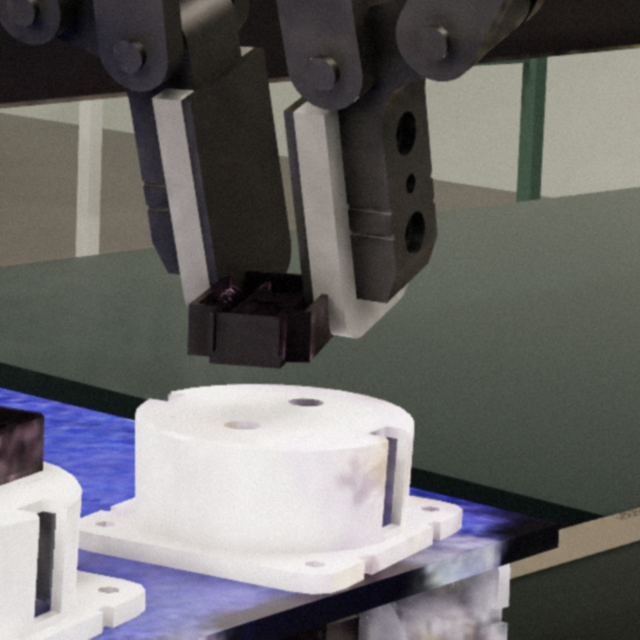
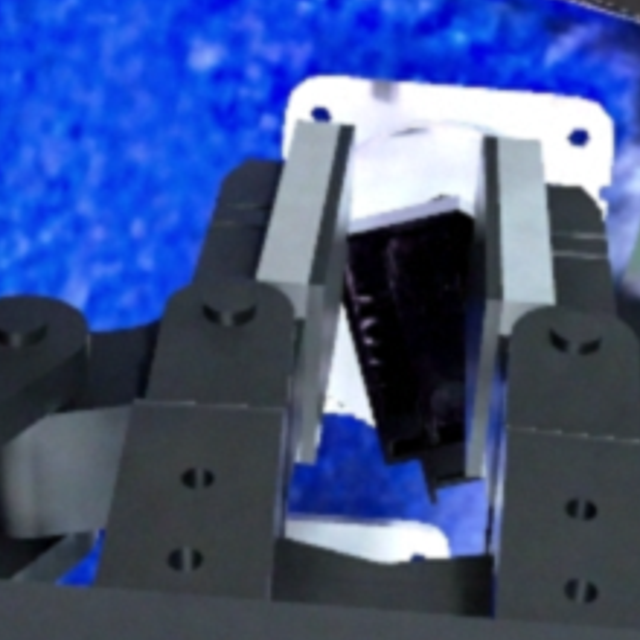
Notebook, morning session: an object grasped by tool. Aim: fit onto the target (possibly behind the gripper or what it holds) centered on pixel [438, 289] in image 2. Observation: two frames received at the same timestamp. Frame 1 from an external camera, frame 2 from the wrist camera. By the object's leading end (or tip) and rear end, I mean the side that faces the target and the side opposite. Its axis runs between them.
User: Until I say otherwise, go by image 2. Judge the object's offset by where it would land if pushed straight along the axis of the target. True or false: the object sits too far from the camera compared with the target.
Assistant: True

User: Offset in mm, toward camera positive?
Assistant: -3.1 mm

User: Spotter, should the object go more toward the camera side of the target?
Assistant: Yes
